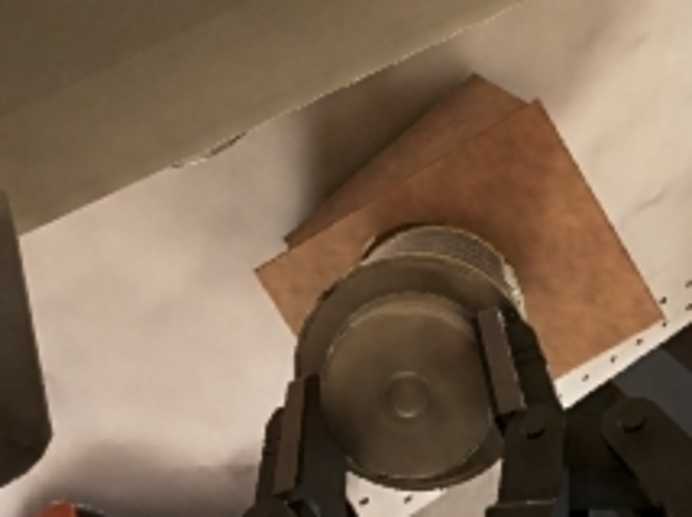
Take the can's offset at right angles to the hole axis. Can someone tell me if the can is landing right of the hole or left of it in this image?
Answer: It's landing right of it.

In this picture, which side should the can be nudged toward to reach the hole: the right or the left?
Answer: It should be nudged toward the left.

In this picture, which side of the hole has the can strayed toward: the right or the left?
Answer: It has strayed toward the right.
